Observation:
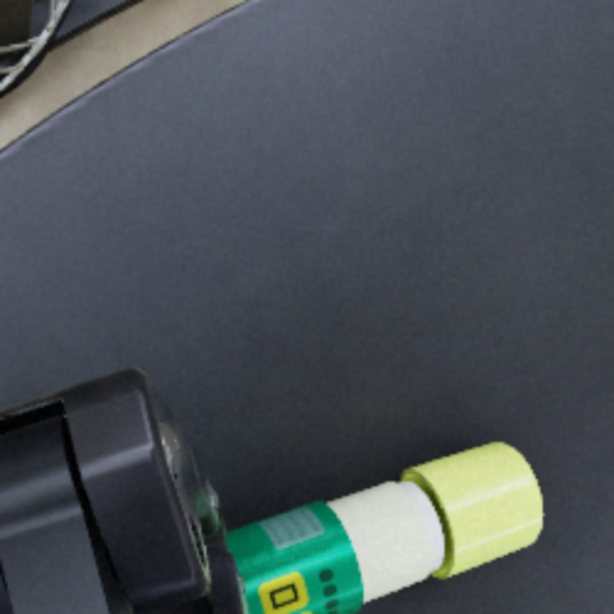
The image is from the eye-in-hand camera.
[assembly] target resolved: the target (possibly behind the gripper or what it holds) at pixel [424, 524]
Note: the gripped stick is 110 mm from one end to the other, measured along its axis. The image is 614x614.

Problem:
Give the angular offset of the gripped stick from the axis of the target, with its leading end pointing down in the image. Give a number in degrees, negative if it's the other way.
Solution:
-1
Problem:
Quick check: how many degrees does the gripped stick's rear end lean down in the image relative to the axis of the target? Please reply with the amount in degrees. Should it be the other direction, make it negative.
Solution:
1
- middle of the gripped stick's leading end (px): [420, 525]
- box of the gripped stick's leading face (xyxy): [397, 480, 445, 569]
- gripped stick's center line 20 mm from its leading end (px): [353, 549]
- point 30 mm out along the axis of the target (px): [322, 560]
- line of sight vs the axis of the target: 66°
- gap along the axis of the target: 1.8 mm
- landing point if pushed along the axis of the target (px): [426, 523]
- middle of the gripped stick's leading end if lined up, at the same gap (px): [418, 526]
